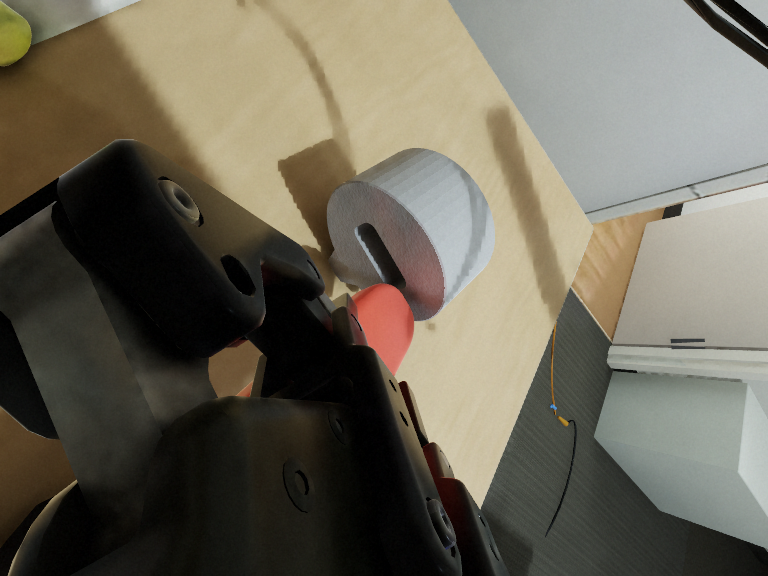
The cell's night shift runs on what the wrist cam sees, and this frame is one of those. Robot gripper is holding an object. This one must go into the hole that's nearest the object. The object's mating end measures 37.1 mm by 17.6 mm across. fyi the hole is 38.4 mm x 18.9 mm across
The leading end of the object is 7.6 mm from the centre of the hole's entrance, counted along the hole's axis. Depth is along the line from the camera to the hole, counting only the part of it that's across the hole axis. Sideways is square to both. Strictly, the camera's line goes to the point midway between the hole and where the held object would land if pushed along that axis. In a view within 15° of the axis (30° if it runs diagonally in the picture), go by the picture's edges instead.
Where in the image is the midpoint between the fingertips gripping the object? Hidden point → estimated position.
(358, 356)
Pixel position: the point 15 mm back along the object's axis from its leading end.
(382, 319)
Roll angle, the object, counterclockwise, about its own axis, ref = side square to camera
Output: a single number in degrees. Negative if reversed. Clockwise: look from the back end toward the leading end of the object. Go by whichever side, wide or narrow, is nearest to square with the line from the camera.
-25.5
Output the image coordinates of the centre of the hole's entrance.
(380, 257)
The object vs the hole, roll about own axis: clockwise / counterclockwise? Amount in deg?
0.9 degrees counterclockwise
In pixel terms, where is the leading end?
(395, 303)
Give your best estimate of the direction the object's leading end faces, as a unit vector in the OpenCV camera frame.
[0.42, -0.46, 0.78]
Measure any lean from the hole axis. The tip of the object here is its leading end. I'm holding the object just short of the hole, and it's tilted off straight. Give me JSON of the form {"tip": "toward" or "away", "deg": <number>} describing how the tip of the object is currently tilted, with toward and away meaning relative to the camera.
{"tip": "away", "deg": 21.9}
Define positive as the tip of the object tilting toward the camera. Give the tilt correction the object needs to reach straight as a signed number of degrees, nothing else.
21.9
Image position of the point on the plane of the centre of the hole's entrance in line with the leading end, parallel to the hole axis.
(404, 295)
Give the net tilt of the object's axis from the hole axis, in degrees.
22.5
